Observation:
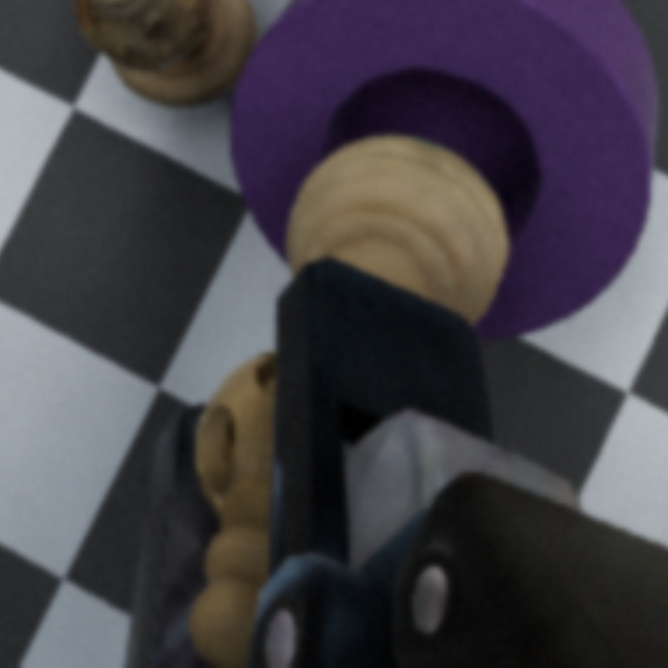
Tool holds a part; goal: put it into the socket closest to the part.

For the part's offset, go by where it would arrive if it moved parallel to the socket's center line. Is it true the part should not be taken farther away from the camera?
Yes

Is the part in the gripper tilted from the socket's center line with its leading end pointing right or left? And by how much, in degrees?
1° right

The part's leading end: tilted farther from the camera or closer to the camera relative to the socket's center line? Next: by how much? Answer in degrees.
0°

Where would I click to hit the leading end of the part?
[402, 225]

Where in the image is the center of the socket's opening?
[428, 170]

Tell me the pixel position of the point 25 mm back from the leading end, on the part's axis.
[352, 342]

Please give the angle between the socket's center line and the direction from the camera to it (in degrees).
33

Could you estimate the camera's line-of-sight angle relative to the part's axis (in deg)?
36

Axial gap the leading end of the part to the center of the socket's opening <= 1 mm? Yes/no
no

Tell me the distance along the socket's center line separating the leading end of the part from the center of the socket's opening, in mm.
10.0

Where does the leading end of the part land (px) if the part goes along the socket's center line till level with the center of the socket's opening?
[418, 186]

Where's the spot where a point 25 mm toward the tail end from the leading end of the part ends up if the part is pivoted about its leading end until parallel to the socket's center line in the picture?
[355, 343]
